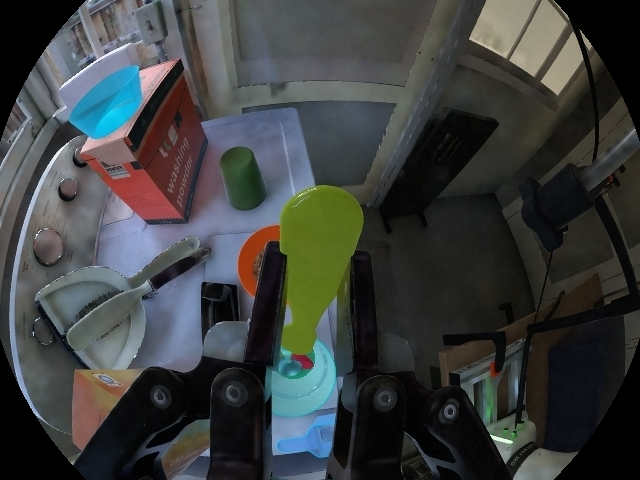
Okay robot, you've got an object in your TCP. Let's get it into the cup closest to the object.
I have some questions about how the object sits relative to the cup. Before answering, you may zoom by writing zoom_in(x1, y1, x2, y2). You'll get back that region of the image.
zoom_in(210, 250, 400, 440)
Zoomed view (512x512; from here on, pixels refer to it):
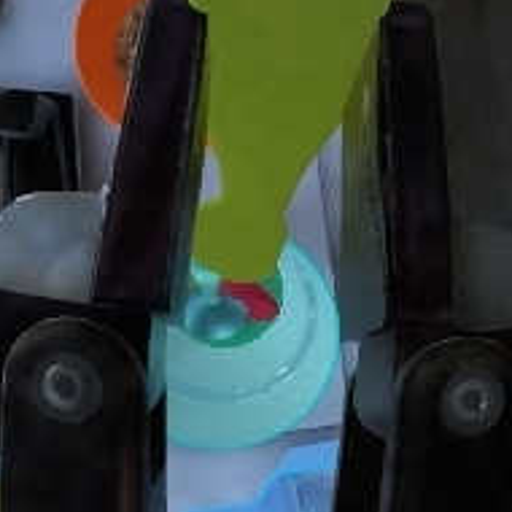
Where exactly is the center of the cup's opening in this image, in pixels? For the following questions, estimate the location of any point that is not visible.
[213, 336]
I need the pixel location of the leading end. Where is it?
[241, 281]
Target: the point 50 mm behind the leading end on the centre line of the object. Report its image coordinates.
[251, 243]
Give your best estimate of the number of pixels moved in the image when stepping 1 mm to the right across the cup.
3.0
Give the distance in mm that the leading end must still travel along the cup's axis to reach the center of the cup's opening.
Can't tell exactly from nearly end-on: roughly 0 to 19 mm. A side view would settle it.
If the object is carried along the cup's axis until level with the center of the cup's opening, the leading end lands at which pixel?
[241, 280]
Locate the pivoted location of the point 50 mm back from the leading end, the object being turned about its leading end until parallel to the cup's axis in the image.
[241, 300]
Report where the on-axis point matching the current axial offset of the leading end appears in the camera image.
[212, 339]
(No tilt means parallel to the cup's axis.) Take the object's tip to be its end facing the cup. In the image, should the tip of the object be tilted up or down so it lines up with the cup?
up
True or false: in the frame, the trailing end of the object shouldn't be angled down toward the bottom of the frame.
False
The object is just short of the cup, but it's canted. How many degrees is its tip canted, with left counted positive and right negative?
+3°
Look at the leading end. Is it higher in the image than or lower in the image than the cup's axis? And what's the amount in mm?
Higher, 20.4 mm
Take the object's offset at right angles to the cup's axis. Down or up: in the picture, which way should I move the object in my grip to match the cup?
down
